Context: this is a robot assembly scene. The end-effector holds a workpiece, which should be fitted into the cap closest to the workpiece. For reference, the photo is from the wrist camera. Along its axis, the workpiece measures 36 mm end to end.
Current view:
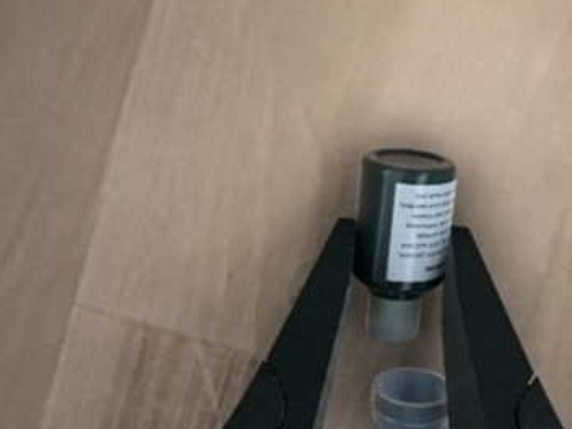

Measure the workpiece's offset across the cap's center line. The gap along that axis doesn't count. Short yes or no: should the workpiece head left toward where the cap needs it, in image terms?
No
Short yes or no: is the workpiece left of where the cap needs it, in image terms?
Yes
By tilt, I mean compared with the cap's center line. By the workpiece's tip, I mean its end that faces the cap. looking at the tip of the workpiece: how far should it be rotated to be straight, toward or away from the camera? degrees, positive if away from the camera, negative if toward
-4°
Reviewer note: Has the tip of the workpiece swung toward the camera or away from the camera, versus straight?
The tip has swung 4° away from the camera.
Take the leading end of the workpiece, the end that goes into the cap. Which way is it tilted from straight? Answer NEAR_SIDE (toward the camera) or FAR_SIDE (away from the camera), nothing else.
FAR_SIDE
